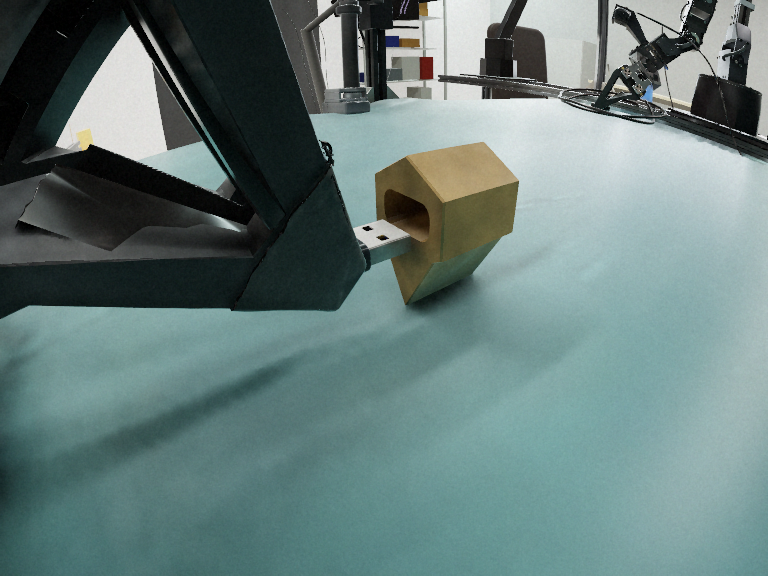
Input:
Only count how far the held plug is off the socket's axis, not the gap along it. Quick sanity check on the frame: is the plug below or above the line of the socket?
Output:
Below
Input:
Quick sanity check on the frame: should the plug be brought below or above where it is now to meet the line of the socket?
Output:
Above
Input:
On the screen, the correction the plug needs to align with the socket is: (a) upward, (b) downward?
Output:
(a) upward
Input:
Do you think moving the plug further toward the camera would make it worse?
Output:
No
